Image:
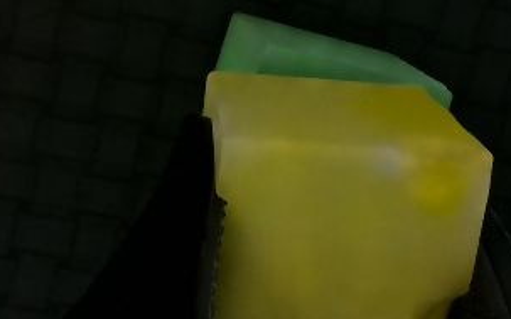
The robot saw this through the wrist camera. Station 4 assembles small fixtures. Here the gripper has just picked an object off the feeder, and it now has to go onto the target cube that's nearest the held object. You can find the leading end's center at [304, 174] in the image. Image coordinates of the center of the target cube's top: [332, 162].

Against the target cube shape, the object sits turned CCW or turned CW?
CCW
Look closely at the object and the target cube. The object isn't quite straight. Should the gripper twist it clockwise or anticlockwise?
clockwise
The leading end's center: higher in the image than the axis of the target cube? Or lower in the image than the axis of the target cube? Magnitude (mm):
0.6 mm lower
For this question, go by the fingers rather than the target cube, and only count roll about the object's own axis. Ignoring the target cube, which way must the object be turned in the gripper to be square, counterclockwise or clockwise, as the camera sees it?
It must be turned clockwise in the gripper.
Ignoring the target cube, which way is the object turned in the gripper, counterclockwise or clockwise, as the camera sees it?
It's turned counterclockwise in the gripper.
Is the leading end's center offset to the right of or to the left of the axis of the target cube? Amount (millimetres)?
5.7 mm left
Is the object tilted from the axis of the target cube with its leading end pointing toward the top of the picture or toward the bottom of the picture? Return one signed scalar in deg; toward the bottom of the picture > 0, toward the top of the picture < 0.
-1
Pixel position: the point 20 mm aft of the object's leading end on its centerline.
[323, 222]
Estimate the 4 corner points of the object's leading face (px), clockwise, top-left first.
[206, 68], [423, 84], [395, 272], [190, 261]
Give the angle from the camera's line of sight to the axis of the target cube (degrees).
23
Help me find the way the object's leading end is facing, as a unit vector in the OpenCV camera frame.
[-0.08, -0.28, 0.96]
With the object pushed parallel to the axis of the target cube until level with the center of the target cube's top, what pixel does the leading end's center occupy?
[299, 166]
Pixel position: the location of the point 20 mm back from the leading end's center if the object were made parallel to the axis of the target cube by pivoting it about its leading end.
[334, 219]
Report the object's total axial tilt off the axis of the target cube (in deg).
4
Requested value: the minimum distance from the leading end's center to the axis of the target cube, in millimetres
5.7
